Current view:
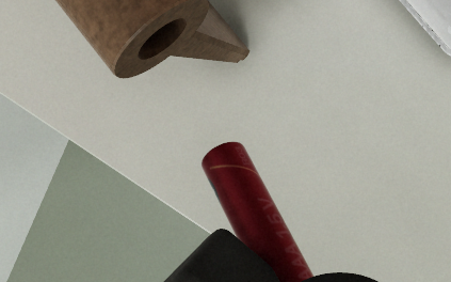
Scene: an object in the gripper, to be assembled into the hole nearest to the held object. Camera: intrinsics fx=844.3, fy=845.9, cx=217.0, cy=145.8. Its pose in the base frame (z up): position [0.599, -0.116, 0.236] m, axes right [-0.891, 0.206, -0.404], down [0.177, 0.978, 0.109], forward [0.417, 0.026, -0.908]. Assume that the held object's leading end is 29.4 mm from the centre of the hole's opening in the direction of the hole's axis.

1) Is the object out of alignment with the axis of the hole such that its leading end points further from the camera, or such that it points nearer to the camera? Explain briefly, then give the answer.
If it were straight, the object would be seen about 80° from end-on
It's seen about 62° from end-on
Its back end leans 80 - 62 = 18° nearer to the camera, so its leading end points further from the camera
=> further

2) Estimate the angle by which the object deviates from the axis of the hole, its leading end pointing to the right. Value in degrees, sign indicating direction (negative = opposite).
10

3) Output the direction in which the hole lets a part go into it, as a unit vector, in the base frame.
[0.49, -0.87, 0.00]

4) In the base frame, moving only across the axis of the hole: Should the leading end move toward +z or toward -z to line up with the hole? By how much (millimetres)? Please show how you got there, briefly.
Move to the right ≈ 5.5 mm, along [-0.81, -0.45, -0.37]
Move further from the camera ≈ 6.4 mm, along [0.32, 0.18, -0.93]
z: 5.5 × -0.37 + 6.4 × -0.93 = -8.0 mm
=> -z, 8.0 mm

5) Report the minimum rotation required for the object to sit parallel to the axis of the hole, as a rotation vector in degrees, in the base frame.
[-18, -10, 2]

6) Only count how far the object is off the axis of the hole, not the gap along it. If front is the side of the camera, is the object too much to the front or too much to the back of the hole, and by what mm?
Too much to the front, 6.4 mm.

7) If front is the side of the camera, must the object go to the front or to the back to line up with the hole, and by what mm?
To the back, 6.4 mm.

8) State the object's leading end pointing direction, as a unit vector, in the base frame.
[0.42, -0.84, -0.35]
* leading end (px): [219, 150]
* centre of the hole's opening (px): [162, 39]
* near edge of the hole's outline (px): [156, 31]
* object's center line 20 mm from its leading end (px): [260, 228]
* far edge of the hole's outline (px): [168, 46]
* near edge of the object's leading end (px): [213, 141]
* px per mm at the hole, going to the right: 4.4
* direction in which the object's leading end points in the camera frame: [-0.41, -0.78, 0.47]
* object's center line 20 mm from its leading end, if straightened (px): [278, 224]
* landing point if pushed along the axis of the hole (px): [137, 47]
